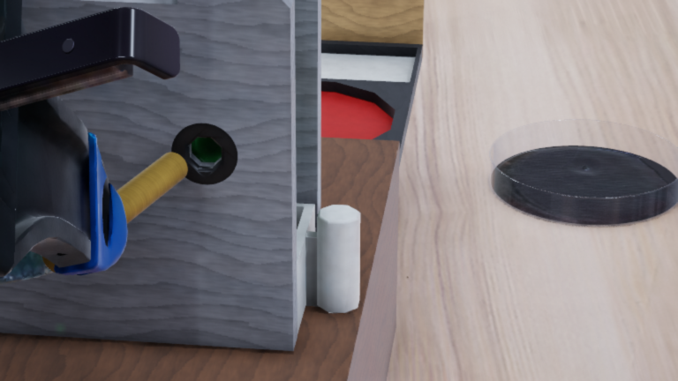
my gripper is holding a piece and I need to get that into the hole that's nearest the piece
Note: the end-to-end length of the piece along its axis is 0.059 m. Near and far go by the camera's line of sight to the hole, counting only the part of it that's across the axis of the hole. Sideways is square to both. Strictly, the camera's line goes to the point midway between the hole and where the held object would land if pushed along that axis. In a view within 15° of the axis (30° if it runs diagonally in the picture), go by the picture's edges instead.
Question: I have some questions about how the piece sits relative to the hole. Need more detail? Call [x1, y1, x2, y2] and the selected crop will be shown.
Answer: [100, 100, 250, 250]
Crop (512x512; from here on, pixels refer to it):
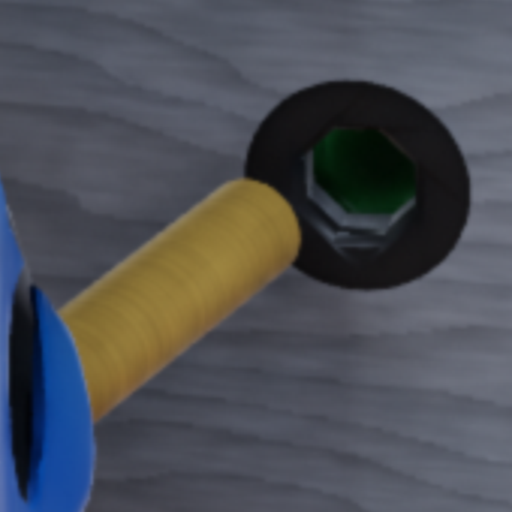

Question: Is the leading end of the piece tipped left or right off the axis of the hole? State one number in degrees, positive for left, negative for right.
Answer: -13.6

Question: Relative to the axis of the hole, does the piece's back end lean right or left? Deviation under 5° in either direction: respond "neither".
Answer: Left

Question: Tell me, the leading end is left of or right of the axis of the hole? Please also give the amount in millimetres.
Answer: Left, 5.5 mm

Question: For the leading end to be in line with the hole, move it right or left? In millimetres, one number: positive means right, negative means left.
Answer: 5.5
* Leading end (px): (256, 225)
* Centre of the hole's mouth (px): (358, 185)
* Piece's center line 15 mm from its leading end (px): (162, 299)
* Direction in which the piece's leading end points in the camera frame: [0.38, -0.37, 0.84]
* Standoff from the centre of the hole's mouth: 14.7 mm
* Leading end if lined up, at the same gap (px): (318, 263)
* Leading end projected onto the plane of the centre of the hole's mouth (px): (298, 148)
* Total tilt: 14.7°
